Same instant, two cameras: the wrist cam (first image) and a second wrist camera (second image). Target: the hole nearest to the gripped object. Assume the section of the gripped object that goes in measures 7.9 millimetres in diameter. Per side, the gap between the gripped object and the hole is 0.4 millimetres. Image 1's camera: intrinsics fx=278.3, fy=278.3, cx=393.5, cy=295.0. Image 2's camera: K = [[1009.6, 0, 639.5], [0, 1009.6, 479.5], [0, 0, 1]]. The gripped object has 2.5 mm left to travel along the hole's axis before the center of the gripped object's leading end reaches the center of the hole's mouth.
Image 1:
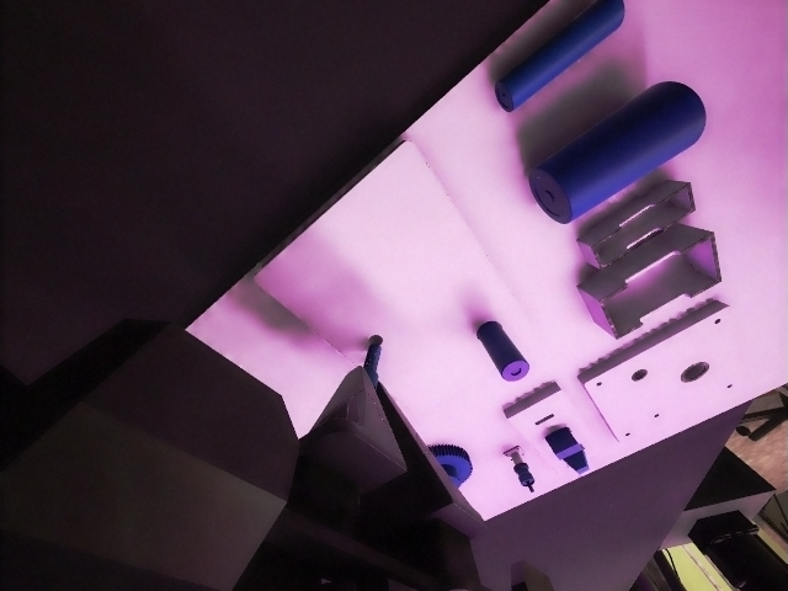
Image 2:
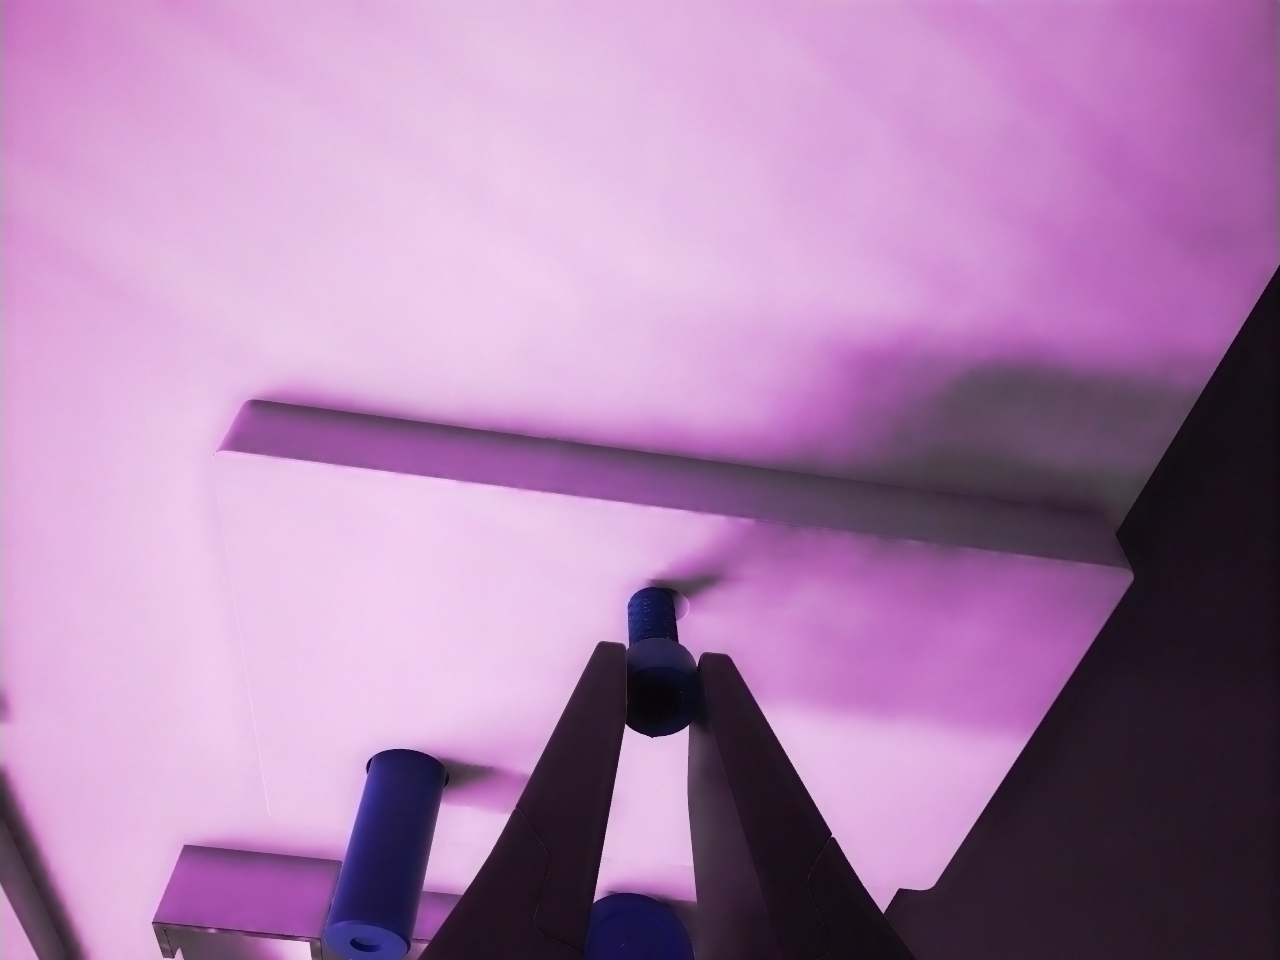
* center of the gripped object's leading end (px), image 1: x=375, y=347
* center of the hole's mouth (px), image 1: x=375, y=340
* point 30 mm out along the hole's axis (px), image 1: x=377, y=376
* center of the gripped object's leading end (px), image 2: x=650, y=605
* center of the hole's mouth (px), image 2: x=662, y=606
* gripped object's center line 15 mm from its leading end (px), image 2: x=654, y=654
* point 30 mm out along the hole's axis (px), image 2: x=660, y=753
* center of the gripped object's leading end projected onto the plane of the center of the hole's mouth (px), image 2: x=651, y=595
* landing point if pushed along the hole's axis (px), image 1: x=375, y=345
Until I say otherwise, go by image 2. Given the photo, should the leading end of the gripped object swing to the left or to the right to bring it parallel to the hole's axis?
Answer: right
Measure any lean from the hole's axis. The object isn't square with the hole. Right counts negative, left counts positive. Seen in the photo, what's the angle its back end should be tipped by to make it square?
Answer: 3°
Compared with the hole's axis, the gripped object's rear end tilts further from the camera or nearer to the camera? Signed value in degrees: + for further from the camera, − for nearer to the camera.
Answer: -17
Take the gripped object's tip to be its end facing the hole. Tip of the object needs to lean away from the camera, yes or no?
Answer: No
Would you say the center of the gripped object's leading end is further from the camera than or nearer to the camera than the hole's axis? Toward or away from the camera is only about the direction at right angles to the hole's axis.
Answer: nearer
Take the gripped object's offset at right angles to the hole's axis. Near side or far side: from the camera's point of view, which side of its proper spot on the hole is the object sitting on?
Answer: Near side
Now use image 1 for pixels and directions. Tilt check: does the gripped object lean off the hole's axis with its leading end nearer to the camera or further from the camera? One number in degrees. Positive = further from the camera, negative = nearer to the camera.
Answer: -10
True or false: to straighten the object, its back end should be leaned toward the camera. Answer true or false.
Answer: true
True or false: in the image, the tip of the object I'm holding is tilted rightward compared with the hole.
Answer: True
